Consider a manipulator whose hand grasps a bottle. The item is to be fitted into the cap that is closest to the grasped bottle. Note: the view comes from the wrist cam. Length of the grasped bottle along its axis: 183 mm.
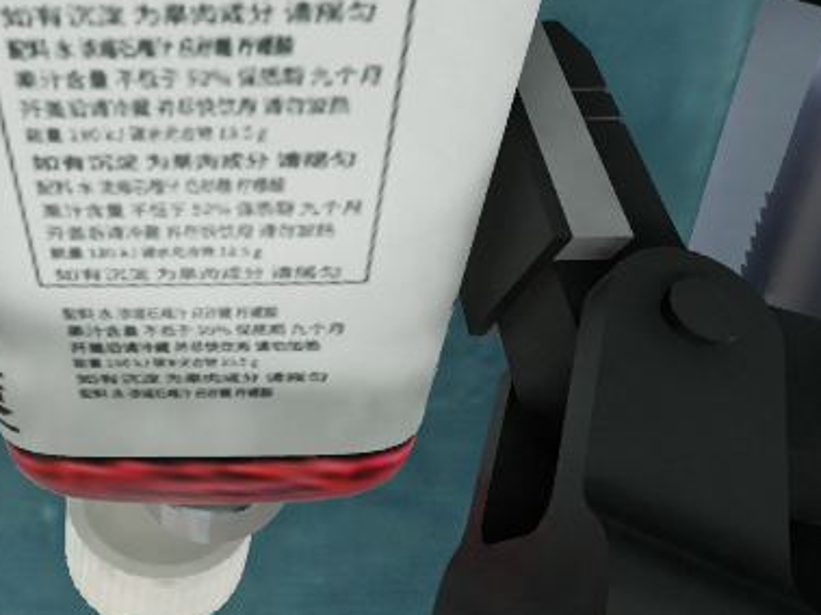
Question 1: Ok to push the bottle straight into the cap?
No. Tilt the bottle's back end 6.8° right and 13.3° farther from the camera, pivoting on its leading end. Move the bottle 10 mm left and 1 mm closer to the camera. Then slide it straight in.
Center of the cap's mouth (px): (163, 492)
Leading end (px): (213, 462)
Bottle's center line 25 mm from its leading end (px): (211, 385)
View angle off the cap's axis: 42.5°
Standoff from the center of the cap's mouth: 9 mm
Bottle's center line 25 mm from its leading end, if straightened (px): (229, 365)
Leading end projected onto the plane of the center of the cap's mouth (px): (208, 495)
